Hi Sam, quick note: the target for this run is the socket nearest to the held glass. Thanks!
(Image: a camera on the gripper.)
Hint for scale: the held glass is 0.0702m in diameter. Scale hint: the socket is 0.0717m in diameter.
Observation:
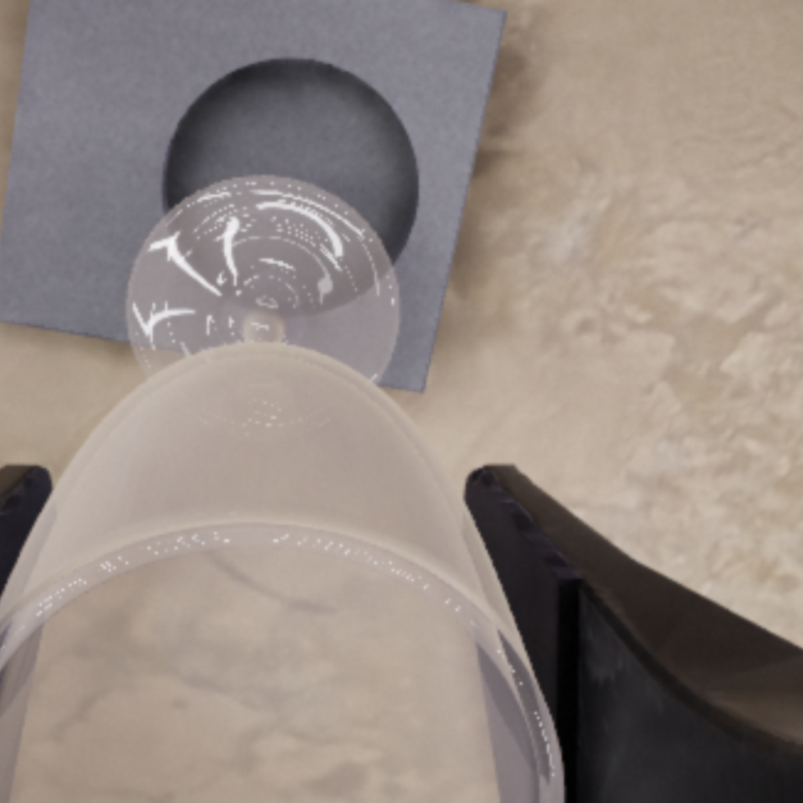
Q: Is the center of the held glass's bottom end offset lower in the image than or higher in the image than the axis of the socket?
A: lower
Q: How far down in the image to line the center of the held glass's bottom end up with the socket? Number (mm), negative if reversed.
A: -28
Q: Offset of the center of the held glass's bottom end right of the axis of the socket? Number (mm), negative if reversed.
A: -8
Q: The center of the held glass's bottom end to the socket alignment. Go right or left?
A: right
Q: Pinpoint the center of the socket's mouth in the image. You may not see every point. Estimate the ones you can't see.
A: [290, 190]
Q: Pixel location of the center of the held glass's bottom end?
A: [263, 311]
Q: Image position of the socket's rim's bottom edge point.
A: [291, 316]
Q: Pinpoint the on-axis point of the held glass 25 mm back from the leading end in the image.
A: [262, 333]
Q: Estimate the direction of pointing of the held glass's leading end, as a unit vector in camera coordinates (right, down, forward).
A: [-0.02, -0.24, 0.97]
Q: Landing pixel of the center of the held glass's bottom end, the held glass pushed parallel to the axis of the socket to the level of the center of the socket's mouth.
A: [262, 289]
